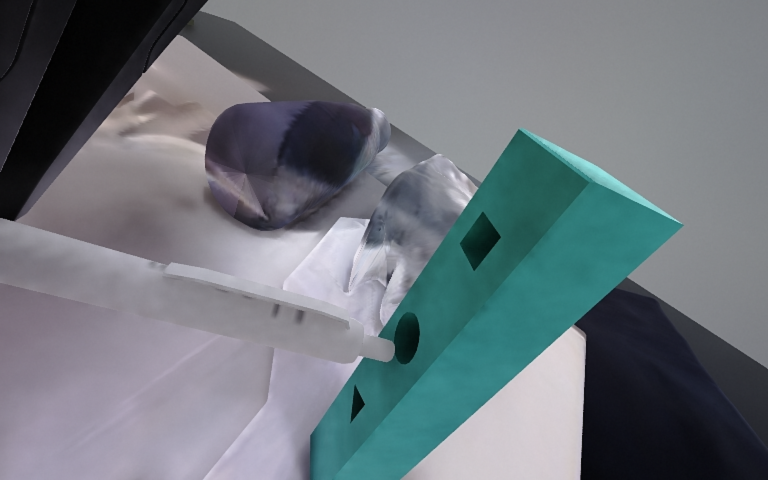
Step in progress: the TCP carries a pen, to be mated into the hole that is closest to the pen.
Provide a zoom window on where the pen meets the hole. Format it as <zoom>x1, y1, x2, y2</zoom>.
<zoom>200, 240, 440, 480</zoom>
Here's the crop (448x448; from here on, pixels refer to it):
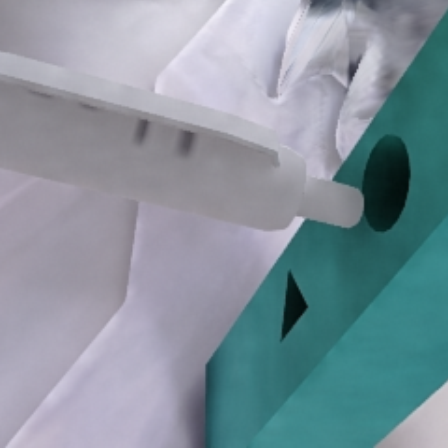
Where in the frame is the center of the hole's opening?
(384, 181)
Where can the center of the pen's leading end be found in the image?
(356, 209)
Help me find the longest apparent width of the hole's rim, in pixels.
98 px
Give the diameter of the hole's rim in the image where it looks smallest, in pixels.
46 px
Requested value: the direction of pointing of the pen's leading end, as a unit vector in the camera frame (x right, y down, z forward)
[0.89, 0.33, 0.30]
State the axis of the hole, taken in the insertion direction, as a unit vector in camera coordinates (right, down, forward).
[0.89, 0.26, 0.37]
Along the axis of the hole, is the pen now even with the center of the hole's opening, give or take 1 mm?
yes
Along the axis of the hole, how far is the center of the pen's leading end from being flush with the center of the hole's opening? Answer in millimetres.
0.7 mm
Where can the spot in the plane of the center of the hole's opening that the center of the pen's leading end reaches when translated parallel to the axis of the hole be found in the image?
(361, 209)
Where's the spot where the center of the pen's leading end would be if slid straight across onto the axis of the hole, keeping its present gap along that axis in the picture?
(380, 181)
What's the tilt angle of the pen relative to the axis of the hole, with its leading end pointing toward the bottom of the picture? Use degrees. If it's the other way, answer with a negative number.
5
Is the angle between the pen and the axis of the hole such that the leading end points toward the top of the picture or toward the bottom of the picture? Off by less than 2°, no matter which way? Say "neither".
down
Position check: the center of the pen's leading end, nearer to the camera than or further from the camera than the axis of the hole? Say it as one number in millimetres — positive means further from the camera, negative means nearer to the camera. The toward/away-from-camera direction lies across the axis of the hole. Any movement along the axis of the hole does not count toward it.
5.1
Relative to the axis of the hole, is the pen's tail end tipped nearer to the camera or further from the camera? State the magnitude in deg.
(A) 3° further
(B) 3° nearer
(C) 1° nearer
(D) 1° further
A
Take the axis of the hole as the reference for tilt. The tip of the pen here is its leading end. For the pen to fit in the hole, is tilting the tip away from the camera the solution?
Yes
